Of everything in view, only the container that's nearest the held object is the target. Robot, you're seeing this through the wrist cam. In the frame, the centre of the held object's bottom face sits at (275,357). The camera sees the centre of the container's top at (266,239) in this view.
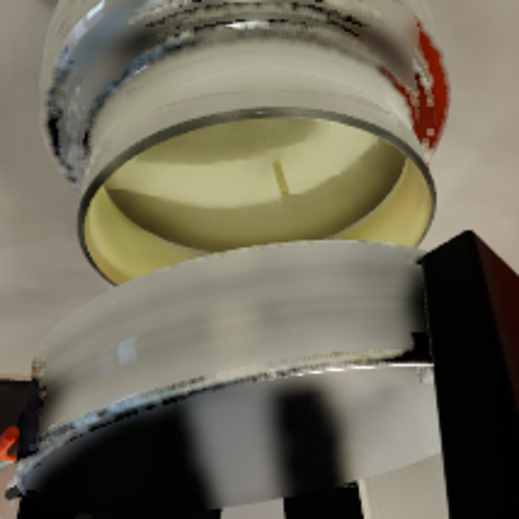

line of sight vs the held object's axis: 69.6°
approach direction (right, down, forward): [-0.14, -0.74, 0.66]
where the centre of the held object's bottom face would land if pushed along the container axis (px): (265,247)
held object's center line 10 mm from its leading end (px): (283,432)

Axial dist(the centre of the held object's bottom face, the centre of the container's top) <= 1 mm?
no
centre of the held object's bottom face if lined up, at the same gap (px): (276,351)
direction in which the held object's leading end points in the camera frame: [-0.17, -0.73, 0.66]

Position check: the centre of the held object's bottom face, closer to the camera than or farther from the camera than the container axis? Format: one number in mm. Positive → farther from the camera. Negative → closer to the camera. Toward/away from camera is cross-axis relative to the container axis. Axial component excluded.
+2.4

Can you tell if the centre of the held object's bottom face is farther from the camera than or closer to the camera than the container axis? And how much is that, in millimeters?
farther, 2.4 mm
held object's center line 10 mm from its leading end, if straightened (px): (281,432)

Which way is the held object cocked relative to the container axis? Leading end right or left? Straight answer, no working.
left
